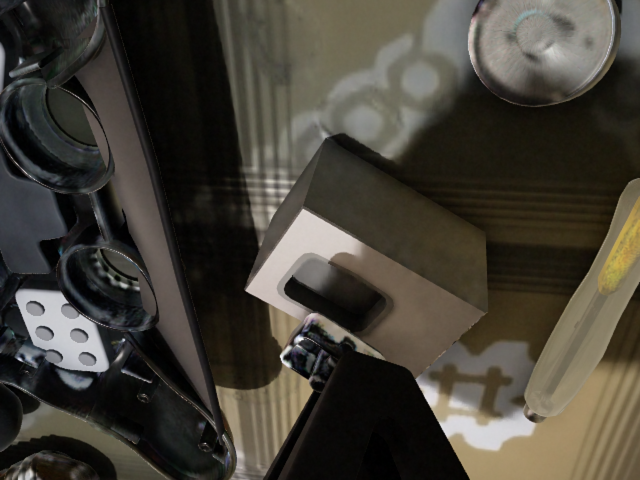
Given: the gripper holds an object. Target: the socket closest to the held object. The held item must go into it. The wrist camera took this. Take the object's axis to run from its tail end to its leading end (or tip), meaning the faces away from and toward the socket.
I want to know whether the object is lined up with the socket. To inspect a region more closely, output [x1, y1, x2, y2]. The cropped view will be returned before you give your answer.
[170, 190, 440, 460]
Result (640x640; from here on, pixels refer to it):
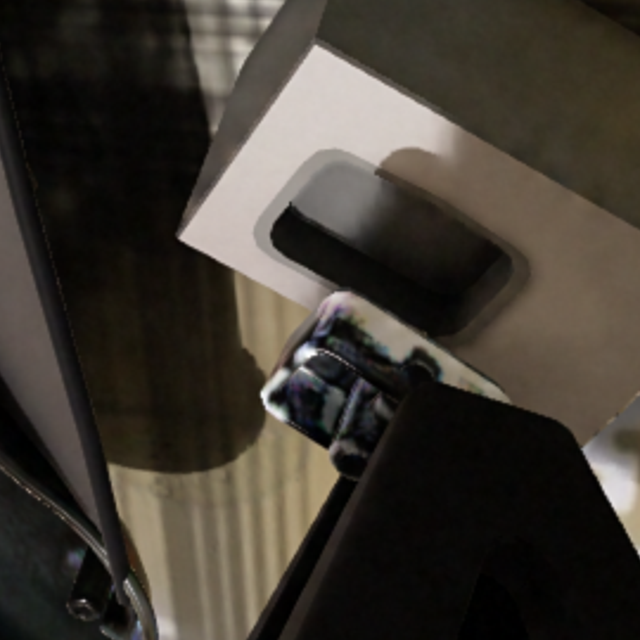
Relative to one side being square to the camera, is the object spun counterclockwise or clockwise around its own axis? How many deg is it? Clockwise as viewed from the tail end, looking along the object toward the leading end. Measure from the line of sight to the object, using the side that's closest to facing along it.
clockwise, 17°
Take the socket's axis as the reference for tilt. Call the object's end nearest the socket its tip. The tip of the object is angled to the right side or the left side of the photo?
It is angled to the right side.
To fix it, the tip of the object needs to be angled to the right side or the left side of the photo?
It needs to be angled to the left side.
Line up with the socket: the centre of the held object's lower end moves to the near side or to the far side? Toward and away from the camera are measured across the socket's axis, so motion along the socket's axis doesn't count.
far side
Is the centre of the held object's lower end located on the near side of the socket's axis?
yes
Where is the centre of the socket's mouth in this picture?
(392, 250)
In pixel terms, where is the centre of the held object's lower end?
(400, 371)
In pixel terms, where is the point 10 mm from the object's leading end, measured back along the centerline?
(368, 455)
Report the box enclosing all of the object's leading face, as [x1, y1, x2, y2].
[287, 285, 514, 450]
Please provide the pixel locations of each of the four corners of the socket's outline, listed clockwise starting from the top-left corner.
(331, 146), (530, 258), (449, 346), (259, 242)
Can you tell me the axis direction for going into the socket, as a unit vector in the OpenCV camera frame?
[0.17, -0.59, 0.79]
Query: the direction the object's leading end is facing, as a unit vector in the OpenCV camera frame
[0.28, -0.56, 0.78]
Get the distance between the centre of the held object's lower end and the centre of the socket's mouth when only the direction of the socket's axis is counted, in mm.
19 mm
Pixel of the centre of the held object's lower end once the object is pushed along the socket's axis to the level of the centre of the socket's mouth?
(429, 230)
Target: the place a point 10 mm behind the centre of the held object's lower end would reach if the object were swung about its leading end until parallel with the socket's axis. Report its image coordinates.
(382, 459)
